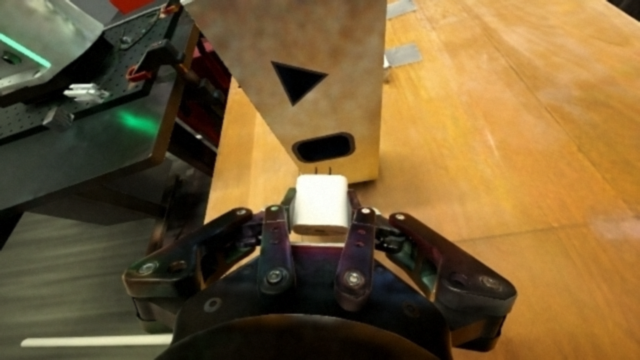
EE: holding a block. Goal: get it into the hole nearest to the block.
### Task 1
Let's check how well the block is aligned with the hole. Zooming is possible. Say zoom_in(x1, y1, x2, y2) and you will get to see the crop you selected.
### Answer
zoom_in(240, 100, 390, 250)
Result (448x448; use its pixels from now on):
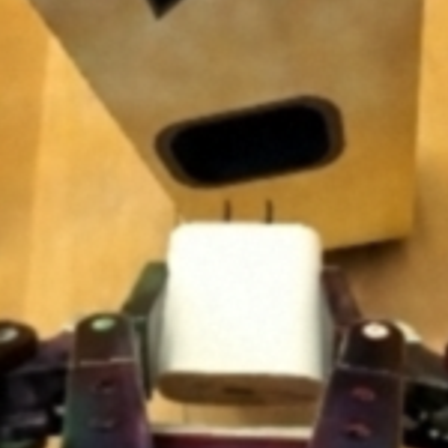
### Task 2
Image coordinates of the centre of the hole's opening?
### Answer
(251,147)
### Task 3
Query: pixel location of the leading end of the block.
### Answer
(248,203)
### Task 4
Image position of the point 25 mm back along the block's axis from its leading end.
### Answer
(244,276)
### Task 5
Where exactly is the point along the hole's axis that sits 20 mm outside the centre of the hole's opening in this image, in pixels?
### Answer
(256,204)
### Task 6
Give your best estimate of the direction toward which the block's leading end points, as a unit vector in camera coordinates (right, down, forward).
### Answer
[0.05, -0.85, 0.53]
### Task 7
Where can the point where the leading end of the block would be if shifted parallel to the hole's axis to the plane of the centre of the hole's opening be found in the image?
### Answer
(244,159)
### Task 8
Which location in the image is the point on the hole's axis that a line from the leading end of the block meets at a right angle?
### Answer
(255,192)
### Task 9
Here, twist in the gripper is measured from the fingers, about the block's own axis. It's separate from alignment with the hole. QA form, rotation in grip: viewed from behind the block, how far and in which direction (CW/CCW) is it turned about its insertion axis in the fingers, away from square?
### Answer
3° CCW
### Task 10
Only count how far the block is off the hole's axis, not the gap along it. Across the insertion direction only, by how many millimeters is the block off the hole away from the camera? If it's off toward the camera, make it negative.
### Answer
+6.1 mm
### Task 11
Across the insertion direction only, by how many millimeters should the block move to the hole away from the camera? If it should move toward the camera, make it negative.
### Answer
-6.1 mm
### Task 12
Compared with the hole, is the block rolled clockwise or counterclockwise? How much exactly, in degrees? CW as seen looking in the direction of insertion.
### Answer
10° clockwise
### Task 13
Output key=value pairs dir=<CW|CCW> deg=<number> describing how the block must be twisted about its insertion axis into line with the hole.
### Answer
dir=CCW deg=10
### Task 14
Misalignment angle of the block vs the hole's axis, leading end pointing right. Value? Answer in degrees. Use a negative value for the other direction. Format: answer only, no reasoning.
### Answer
7
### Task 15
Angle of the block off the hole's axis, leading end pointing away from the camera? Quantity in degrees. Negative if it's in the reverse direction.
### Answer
6
